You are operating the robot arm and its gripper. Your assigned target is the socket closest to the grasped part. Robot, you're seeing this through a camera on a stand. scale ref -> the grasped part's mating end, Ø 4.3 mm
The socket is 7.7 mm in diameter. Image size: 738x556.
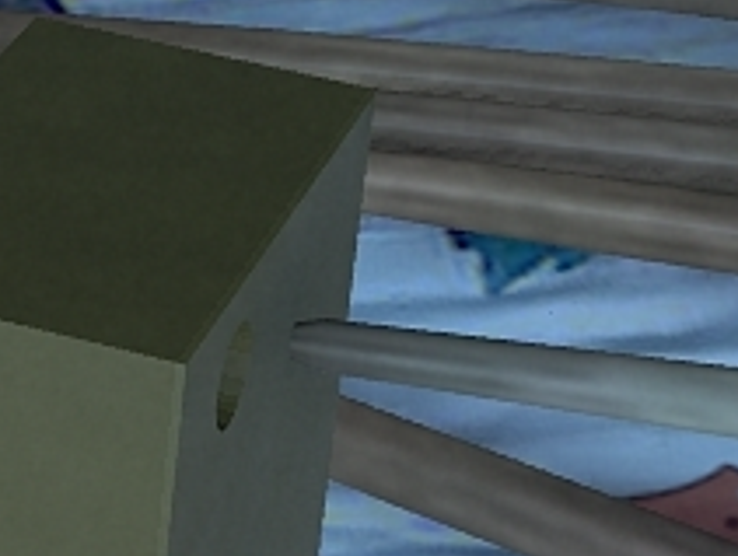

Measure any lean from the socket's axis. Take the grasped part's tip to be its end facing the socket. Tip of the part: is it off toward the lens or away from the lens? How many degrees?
Away from the lens, 5.3°
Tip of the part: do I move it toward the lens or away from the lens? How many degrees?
Toward the lens, 5.3°
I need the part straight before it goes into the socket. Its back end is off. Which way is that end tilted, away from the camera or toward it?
Toward the camera.
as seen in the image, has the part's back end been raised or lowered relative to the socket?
it's been raised.
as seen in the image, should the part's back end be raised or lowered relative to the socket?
it should be lowered.
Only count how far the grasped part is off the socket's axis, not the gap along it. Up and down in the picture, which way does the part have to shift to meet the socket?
Down
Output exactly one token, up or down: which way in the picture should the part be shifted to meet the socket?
down
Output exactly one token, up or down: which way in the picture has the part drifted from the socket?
up
